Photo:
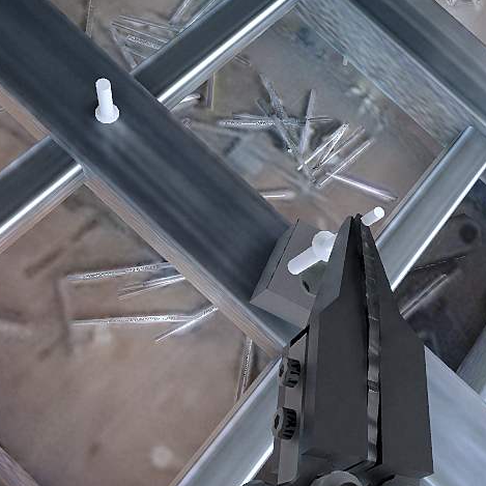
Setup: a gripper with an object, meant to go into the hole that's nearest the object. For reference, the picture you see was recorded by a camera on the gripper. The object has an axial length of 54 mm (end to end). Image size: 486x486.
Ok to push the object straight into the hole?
No. Swing the object's back end 8° left and 4° toward the bottom of the picture, pivoting on its leading end. Shift the object 10.2 mm right and 1.7 mm toward the bottom of the picture. Then guide it straight in.
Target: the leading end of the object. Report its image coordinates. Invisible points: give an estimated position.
(294, 266)
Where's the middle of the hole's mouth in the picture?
(317, 278)
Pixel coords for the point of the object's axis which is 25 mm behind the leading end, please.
(327, 245)
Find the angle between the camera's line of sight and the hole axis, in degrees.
18°
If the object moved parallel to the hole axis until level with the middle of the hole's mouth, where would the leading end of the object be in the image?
(288, 271)
